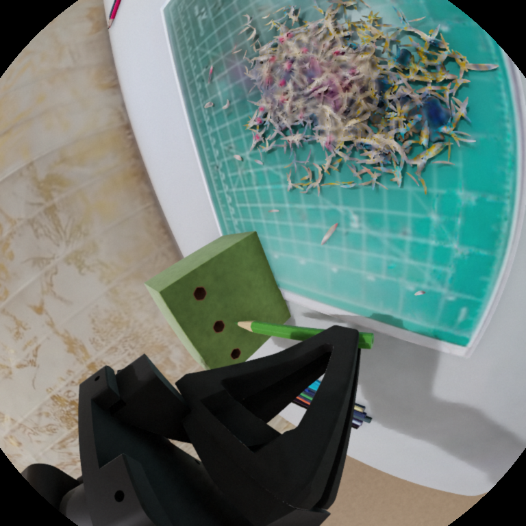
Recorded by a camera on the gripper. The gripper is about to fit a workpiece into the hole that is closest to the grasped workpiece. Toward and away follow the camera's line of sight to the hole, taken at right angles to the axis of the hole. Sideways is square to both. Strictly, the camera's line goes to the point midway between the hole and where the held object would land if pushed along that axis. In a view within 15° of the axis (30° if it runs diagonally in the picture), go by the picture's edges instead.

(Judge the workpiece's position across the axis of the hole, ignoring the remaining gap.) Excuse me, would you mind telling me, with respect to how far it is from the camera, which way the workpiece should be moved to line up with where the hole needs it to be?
Nearer the camera

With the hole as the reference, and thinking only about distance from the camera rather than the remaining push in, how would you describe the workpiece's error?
Further from the camera than the target

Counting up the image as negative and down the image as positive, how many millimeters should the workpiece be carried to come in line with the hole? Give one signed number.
+7 mm

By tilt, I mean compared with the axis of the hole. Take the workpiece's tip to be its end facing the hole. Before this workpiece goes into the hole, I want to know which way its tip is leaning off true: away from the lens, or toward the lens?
Toward the lens

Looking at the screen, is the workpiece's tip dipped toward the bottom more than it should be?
Yes

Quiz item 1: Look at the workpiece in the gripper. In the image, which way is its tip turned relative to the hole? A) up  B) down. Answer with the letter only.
B

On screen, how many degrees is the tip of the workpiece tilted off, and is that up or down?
9°, down
